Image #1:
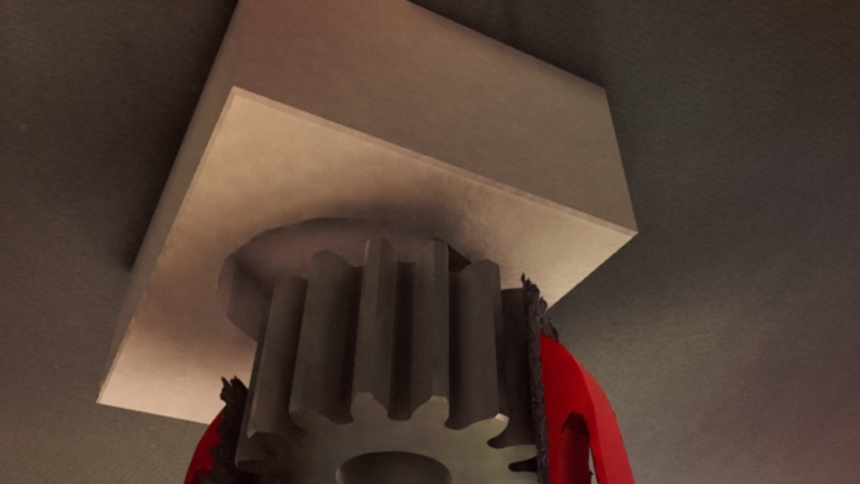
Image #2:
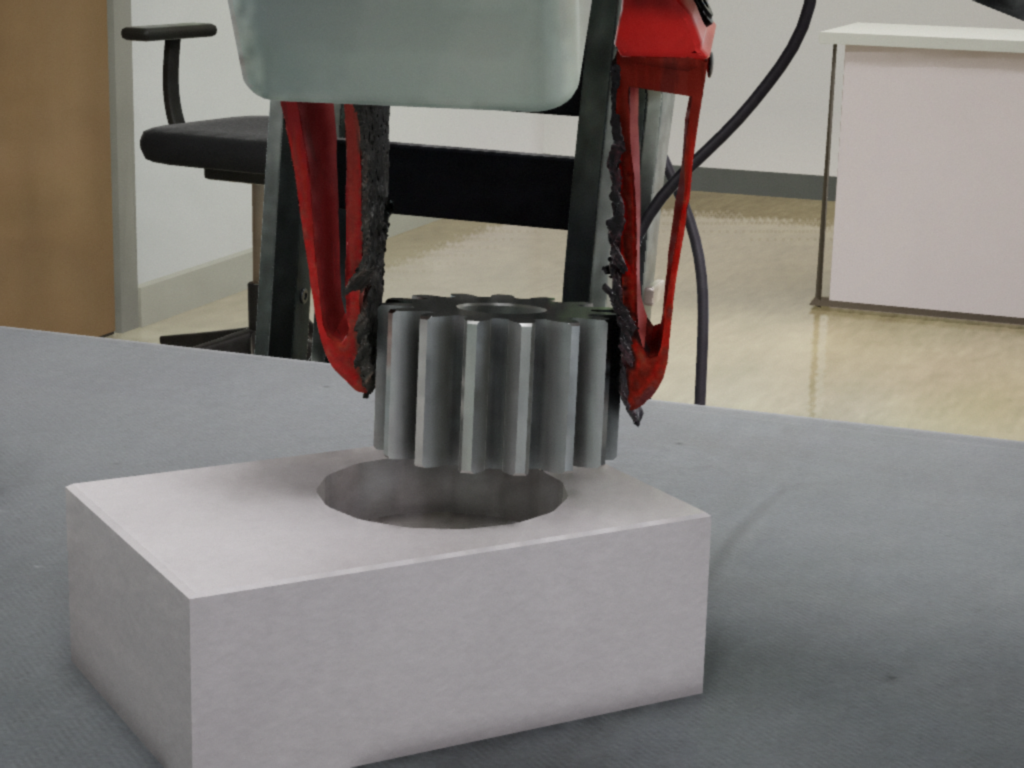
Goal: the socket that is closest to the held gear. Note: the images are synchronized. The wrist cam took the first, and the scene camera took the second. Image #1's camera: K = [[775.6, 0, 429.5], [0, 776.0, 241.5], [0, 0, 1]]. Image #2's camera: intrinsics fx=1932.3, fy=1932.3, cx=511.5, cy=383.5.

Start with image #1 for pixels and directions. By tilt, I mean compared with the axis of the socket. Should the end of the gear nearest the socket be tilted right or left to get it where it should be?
left

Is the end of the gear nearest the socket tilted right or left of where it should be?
right

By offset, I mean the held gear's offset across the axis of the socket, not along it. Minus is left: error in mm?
8 mm

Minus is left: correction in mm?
-8 mm

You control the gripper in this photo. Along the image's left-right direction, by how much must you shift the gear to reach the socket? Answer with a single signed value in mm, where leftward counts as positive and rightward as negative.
+8 mm

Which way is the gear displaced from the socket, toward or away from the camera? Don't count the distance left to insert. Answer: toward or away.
toward

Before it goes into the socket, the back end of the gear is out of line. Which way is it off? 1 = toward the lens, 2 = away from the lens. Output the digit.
1
